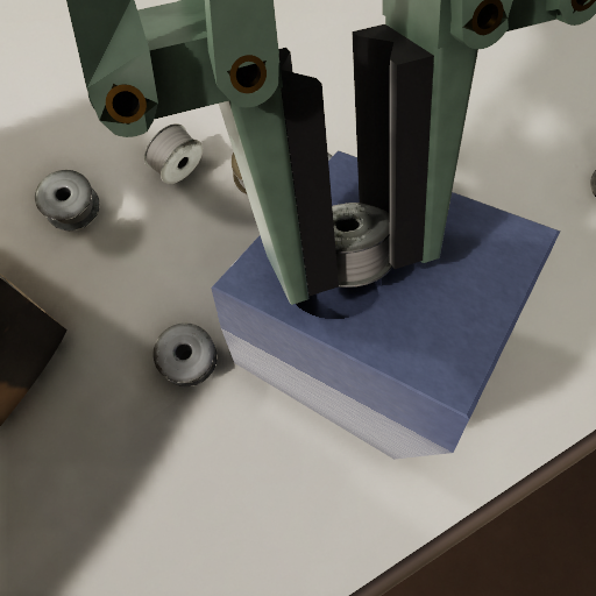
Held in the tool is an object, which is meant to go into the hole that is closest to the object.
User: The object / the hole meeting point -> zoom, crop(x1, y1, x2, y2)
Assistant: crop(260, 140, 510, 390)
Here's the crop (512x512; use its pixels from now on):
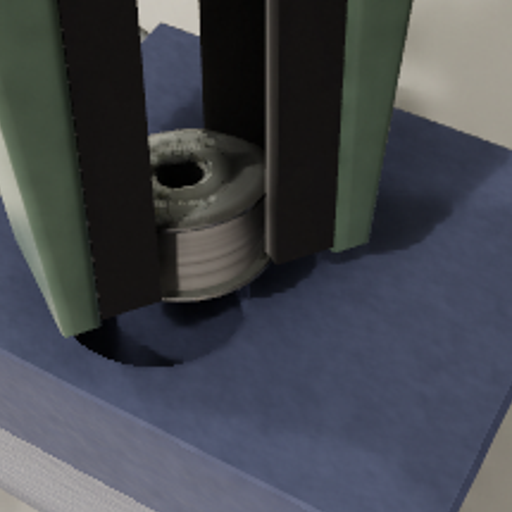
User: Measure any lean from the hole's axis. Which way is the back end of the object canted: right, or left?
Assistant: It's canted left.
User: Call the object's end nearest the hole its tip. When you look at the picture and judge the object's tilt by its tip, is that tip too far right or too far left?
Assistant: The tip is too far right.
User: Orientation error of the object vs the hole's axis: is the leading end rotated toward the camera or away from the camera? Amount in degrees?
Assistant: Toward, 12.3°
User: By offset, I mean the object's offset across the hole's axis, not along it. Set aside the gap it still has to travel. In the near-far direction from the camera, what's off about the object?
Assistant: It's too far from the camera.
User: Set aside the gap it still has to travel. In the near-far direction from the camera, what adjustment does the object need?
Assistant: Move it nearer the camera.
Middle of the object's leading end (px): (188, 251)
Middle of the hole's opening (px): (151, 287)
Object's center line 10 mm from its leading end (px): (181, 184)
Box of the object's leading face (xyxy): [101, 202, 276, 306]
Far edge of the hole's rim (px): (155, 215)
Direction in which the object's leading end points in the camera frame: [0.14, 0.77, 0.63]
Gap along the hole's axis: 4.5 mm
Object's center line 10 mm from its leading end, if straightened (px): (192, 195)
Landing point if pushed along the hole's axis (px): (186, 275)
